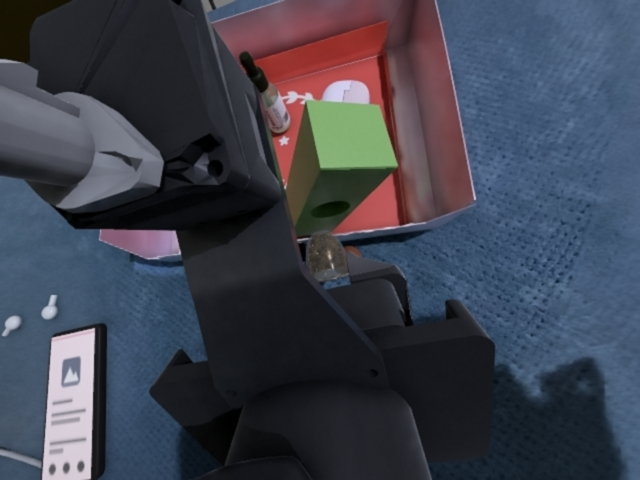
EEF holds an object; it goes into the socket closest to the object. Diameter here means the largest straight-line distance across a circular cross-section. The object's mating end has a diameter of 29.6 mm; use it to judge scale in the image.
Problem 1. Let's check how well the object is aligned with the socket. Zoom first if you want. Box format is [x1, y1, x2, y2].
[280, 170, 400, 290]
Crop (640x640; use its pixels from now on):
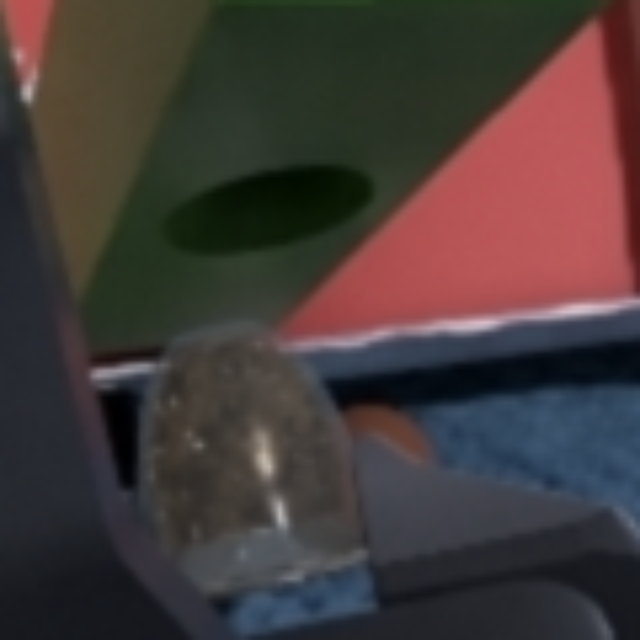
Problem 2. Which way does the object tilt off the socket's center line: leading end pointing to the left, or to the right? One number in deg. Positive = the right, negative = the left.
-1
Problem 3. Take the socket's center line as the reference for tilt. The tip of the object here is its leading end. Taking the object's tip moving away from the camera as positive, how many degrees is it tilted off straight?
-6°
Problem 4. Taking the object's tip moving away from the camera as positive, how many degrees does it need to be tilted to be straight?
6°
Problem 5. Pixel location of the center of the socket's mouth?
(267, 213)
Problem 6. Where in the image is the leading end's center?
(214, 332)
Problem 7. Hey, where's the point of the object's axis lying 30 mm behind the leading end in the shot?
(263, 547)
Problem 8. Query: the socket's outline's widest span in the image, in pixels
219 px
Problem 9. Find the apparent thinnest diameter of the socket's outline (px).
76 px
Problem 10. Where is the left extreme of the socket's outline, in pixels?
(160, 236)
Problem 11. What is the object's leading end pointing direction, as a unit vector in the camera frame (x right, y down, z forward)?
[-0.22, -0.97, 0.12]
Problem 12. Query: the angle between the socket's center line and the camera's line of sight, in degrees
70°
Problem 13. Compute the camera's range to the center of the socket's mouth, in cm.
16.6 cm
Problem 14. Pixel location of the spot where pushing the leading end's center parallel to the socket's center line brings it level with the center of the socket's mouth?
(193, 229)
